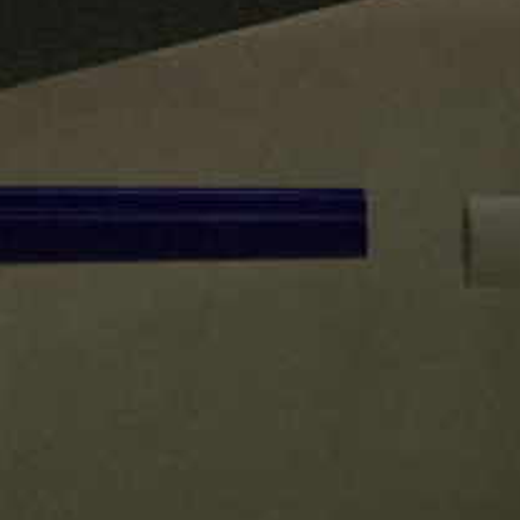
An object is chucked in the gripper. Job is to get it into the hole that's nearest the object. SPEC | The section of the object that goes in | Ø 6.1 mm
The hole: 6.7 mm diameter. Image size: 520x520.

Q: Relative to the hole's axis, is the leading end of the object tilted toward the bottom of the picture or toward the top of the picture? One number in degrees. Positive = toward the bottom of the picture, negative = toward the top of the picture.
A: -0.6
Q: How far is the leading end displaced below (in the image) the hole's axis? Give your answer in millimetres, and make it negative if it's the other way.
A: -1.7
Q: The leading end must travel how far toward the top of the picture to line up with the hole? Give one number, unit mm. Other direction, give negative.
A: -1.7
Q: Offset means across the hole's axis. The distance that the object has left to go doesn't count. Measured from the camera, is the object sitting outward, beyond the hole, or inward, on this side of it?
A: Inward
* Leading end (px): (365,223)
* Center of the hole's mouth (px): (466,243)
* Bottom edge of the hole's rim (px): (467,282)
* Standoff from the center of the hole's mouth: 8.9 mm
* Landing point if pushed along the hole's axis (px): (470,223)
